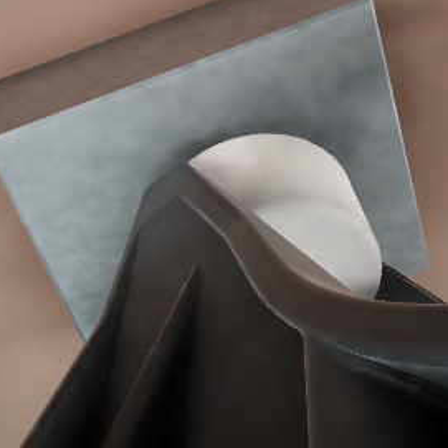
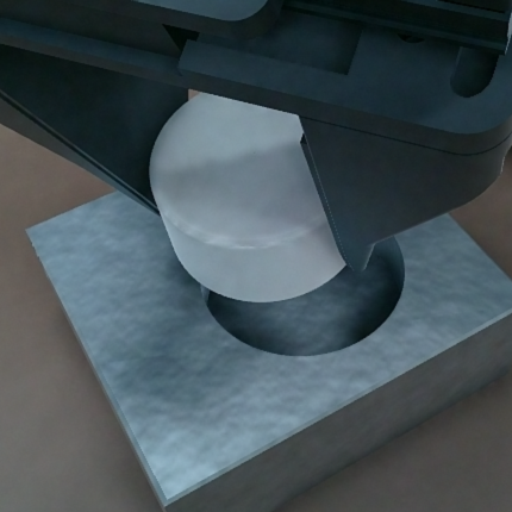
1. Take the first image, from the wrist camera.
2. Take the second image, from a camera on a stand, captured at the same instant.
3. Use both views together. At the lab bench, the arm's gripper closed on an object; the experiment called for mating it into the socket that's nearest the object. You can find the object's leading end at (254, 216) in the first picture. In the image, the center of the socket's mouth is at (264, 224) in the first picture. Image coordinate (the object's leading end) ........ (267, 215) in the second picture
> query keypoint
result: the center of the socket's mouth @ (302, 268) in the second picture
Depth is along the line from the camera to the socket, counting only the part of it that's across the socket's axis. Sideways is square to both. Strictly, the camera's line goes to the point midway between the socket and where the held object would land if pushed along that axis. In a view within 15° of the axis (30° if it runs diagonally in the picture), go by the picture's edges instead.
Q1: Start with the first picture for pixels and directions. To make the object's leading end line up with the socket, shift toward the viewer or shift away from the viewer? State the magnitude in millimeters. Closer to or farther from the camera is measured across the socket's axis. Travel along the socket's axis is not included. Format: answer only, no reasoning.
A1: 9 mm away
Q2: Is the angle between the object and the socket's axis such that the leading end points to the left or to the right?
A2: right
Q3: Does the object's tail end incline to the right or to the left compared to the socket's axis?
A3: left
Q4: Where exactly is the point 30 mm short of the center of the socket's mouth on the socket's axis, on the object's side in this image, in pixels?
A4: (313, 320)
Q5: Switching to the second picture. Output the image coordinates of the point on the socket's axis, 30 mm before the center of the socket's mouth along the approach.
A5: (296, 162)
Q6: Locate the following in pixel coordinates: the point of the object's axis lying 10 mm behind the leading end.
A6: (261, 186)
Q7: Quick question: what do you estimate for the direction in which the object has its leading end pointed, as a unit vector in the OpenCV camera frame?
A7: [0.08, 0.50, 0.86]
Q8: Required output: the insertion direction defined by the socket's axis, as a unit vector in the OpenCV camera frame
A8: [0.03, 0.62, 0.79]
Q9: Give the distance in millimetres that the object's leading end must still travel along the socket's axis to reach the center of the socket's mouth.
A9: 9 mm
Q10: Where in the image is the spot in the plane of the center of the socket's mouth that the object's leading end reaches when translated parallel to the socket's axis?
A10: (270, 242)
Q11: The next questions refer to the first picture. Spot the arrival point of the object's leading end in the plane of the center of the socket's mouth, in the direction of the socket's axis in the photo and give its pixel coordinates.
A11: (243, 193)
